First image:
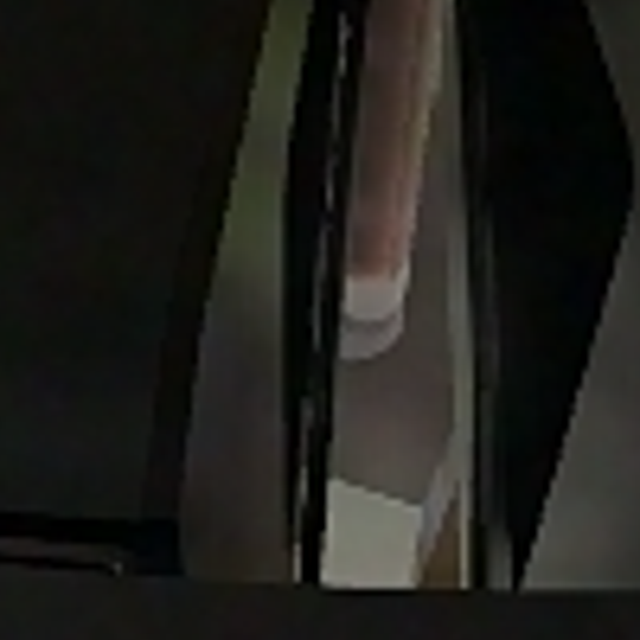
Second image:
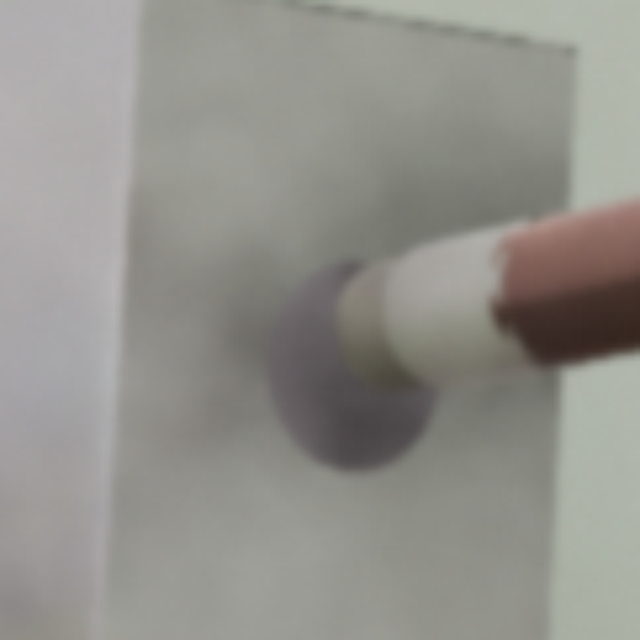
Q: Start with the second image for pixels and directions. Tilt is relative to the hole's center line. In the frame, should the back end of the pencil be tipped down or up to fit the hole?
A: down
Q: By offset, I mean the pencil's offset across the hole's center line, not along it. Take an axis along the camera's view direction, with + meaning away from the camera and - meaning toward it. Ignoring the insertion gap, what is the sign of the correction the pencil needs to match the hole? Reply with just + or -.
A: +
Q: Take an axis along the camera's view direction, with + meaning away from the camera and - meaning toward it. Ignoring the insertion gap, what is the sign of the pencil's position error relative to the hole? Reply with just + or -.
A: -
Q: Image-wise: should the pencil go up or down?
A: Down
